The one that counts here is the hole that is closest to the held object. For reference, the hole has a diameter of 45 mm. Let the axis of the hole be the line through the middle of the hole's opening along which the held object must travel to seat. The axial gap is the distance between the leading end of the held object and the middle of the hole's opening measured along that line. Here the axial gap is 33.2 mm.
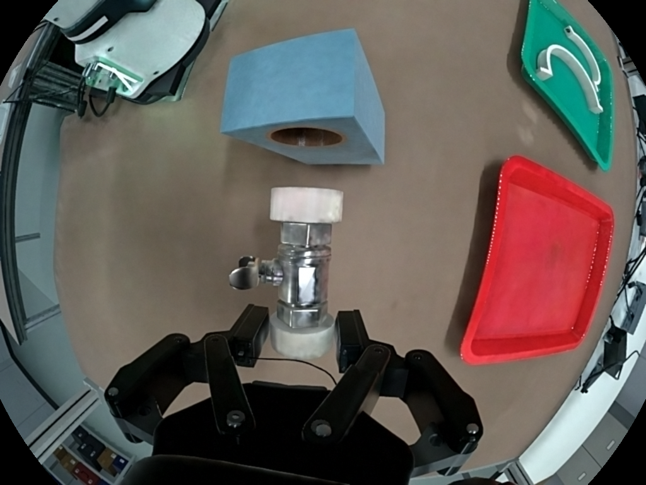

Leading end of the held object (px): [307, 190]
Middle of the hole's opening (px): [306, 138]
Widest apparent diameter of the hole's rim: 73 px
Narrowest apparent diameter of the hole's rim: 19 px
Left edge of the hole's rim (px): [270, 137]
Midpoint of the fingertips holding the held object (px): [303, 317]
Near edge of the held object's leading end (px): [307, 187]
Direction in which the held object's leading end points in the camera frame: [0.05, -0.99, -0.14]
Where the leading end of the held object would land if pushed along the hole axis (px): [309, 137]
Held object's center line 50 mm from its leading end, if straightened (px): [304, 270]

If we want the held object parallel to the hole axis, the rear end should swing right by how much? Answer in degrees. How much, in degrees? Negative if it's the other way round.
+1

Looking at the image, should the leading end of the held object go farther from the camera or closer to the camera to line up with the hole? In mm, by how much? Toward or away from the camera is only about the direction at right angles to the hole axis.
Unclear from this view: probably between 6 mm closer and 5 mm farther. I'd look again from closer, or from another side.
